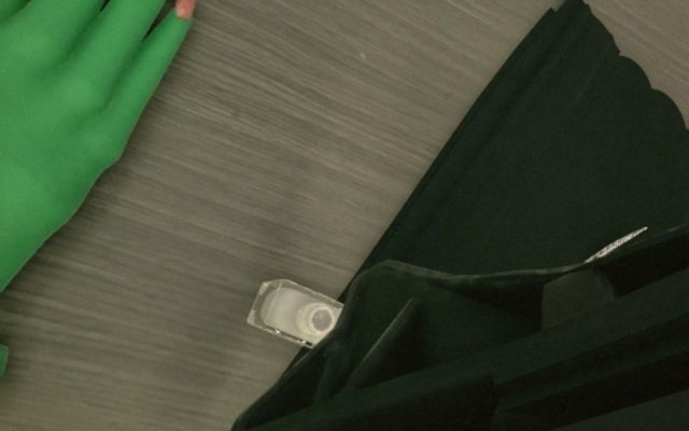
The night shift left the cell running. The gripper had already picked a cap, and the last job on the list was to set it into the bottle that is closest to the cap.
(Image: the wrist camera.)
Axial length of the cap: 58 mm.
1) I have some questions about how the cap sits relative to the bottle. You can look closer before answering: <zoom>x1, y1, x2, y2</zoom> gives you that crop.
<zoom>290, 260, 400, 370</zoom>
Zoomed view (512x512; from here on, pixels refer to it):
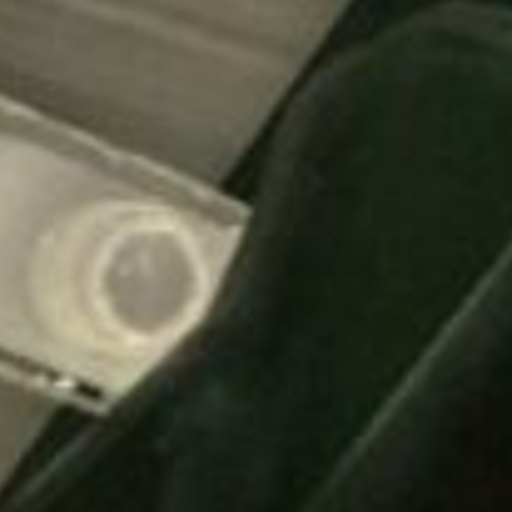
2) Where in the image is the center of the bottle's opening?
x=150, y=280
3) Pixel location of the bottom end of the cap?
x=210, y=246
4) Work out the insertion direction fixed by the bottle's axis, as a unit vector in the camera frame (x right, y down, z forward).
[-0.39, 0.13, 0.91]
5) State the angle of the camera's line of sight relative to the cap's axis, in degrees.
32°
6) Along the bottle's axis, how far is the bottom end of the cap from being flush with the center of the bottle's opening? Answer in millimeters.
2 mm
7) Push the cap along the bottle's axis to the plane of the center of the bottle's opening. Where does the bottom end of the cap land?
x=202, y=245
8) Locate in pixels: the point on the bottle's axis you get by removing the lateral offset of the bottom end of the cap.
x=157, y=281
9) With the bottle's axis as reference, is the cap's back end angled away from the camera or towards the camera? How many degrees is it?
Unclear from this view: somewhere between 17° towards and 24° away. I'd look again from closer, or from another side.
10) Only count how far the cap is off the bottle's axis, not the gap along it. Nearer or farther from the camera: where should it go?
nearer
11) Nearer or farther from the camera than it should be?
farther
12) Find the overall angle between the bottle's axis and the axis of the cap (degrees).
10°
